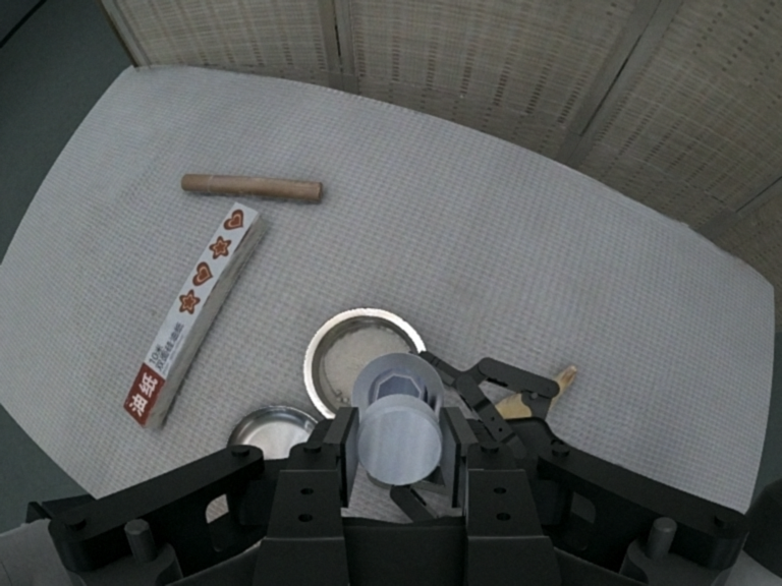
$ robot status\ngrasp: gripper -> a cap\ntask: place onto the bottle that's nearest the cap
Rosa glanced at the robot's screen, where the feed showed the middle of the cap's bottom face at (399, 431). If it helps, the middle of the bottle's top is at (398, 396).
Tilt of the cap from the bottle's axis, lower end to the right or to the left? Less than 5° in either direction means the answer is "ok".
ok
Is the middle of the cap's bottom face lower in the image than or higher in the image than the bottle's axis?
Lower
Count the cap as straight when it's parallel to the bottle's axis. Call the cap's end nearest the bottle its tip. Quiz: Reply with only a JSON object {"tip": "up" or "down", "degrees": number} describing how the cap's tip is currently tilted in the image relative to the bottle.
{"tip": "up", "degrees": 18.1}
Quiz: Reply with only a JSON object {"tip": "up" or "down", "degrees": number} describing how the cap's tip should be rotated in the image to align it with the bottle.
{"tip": "down", "degrees": 18.1}
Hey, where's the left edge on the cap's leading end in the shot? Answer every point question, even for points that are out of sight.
(359, 431)
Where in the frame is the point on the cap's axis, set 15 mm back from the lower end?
(399, 447)
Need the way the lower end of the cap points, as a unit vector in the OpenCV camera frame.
[0.02, -0.02, 1.00]
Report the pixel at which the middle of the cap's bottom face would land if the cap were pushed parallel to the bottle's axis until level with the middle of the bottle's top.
(398, 427)
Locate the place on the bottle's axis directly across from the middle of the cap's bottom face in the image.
(399, 393)
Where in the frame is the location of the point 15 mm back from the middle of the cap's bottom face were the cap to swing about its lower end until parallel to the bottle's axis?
(399, 434)
